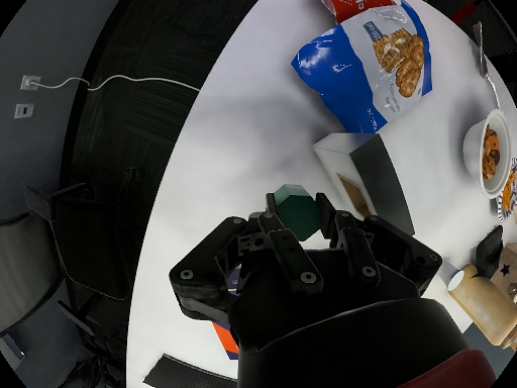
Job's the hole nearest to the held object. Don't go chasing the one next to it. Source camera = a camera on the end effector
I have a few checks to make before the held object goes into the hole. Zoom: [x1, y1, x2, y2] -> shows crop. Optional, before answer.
[200, 60, 400, 260]
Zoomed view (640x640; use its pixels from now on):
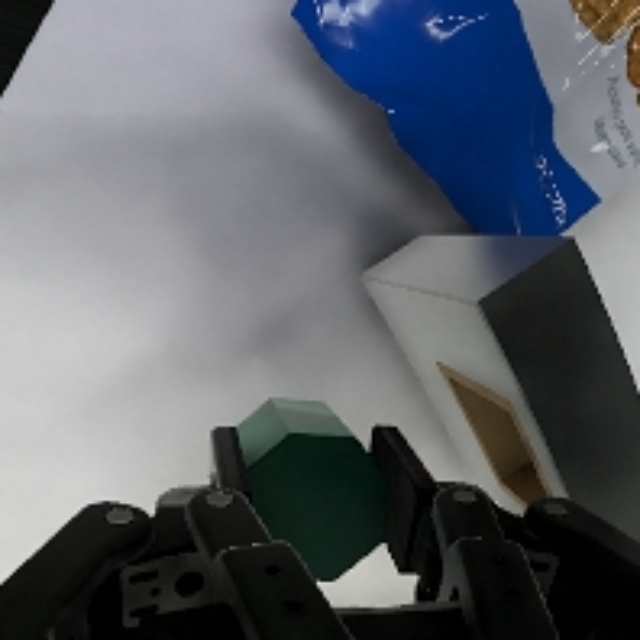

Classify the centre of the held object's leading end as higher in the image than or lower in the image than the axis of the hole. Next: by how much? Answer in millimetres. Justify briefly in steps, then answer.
Leading end at (355, 438), hole at (504, 452)
Gap along the axis ≈ 36.0 mm
Pushed straight in, it lands at (469, 364)
Its miss has a component of 92.5 px up in the image
Scale that way ≈ 3.63 px/mm
Offset = 92.5 / 3.63 = 25.5 mm
=> higher, 25.5 mm

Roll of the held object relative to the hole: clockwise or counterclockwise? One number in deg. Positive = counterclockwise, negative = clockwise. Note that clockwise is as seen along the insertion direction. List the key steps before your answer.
Across its leading end, its midline runs from (334, 412) to (376, 464)
Matched to the hole, that would run from (334, 412) to (375, 464)
So it's rolled about 1° counterclockwise
=> +1

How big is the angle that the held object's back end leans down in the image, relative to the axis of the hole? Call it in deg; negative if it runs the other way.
+7

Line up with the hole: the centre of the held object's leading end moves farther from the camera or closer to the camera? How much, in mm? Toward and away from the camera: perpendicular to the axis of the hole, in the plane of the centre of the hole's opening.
Can't tell exactly from this view: somewhere between 7.0 mm farther and 25.0 mm farther. A closer look or another angle would help.

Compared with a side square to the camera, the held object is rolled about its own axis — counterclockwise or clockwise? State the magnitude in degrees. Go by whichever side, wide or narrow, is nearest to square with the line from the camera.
clockwise, 21°

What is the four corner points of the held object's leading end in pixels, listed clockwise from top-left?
(319, 397), (352, 432), (397, 489), (358, 443)

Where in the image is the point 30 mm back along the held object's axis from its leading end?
(266, 511)

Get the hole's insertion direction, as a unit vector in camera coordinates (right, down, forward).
[0.83, -0.54, -0.17]

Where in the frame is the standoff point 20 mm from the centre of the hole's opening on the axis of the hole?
(448, 489)

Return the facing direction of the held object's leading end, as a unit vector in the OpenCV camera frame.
[0.75, -0.64, -0.17]

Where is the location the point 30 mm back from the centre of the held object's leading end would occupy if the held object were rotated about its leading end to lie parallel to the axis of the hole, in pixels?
(258, 500)

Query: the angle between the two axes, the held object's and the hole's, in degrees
7°
